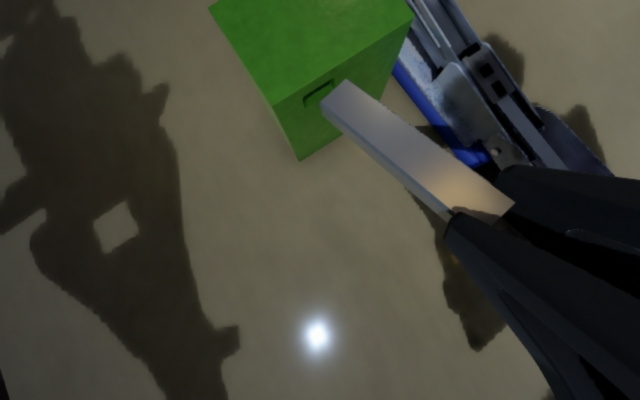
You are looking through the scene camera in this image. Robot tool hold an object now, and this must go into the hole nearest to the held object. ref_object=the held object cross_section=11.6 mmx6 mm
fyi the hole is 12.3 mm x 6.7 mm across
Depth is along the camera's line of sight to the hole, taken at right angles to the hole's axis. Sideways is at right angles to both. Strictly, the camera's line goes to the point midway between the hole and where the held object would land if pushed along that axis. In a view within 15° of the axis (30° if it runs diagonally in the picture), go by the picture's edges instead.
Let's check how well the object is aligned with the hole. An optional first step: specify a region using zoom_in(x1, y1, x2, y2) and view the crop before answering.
zoom_in(210, 10, 460, 260)
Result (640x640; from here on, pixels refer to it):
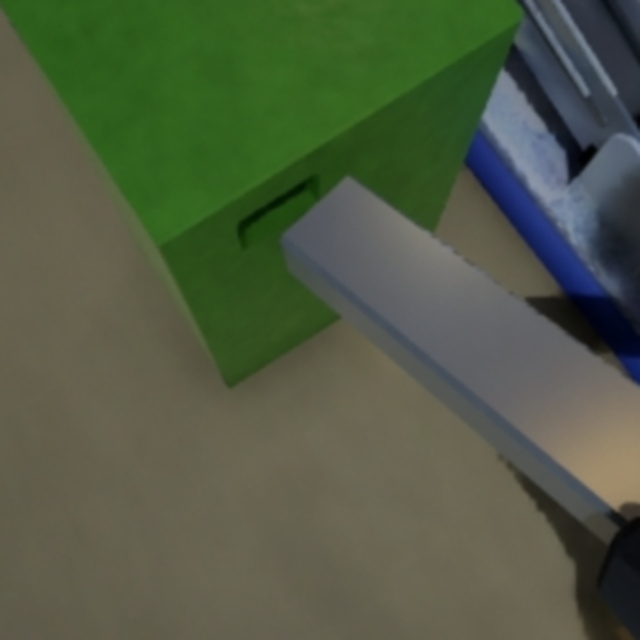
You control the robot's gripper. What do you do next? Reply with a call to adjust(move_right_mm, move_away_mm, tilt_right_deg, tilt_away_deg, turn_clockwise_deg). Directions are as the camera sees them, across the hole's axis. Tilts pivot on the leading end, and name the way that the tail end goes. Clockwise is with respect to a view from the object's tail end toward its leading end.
adjust(-3.2, 4.4, -14, 11, 1)
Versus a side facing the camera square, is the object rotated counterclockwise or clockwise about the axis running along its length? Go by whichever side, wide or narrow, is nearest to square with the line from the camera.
clockwise
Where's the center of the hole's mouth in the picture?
(279, 212)
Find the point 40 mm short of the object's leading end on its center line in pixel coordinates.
(597, 443)
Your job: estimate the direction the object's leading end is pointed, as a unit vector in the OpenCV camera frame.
[-0.64, -0.68, 0.34]
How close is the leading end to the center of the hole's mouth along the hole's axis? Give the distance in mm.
7 mm
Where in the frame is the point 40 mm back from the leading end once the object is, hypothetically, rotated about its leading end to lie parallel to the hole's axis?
(512, 504)
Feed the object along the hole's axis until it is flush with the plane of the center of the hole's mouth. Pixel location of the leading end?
(289, 180)
